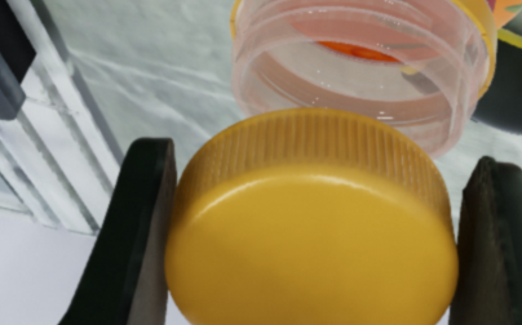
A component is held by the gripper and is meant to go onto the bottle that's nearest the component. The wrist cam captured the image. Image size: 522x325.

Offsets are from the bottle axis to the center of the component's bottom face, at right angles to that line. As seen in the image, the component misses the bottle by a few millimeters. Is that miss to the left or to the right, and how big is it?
To the left, 0.8 mm
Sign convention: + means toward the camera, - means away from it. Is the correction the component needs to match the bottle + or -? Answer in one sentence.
The correction is +.
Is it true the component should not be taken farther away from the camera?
Yes
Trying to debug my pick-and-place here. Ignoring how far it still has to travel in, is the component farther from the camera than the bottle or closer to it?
Farther
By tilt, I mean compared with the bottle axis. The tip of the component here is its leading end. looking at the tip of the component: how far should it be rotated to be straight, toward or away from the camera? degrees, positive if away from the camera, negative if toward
-23°
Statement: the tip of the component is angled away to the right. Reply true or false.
false
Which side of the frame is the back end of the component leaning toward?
Right
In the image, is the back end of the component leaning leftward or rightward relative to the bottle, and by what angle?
Rightward, 9°
